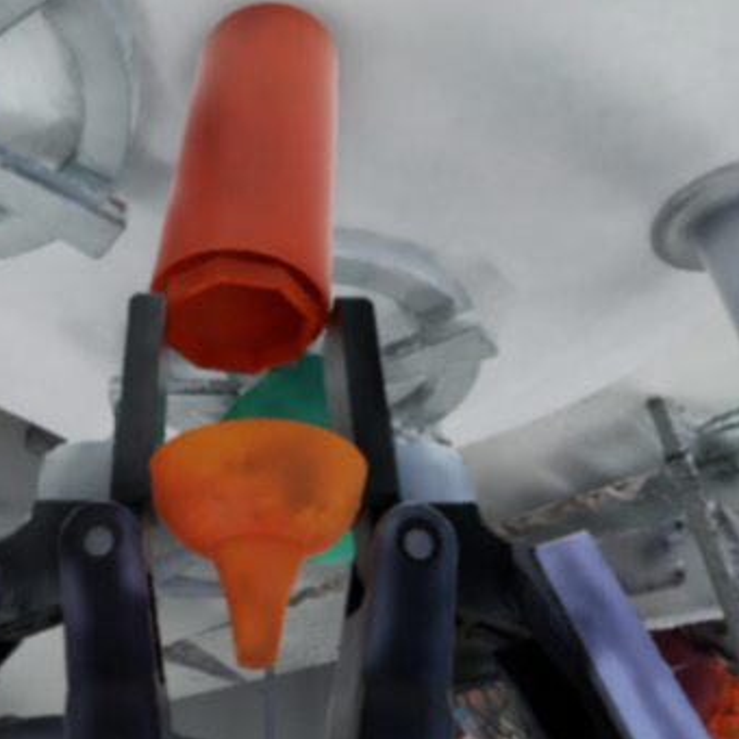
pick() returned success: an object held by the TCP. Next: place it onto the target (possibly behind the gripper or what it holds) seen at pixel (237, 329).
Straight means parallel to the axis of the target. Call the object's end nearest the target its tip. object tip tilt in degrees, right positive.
-3
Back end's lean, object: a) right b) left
a
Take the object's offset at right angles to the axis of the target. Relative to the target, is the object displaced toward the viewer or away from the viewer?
Away from the viewer
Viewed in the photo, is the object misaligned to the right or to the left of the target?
Right
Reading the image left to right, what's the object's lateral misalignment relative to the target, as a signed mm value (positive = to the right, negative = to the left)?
+3.7 mm
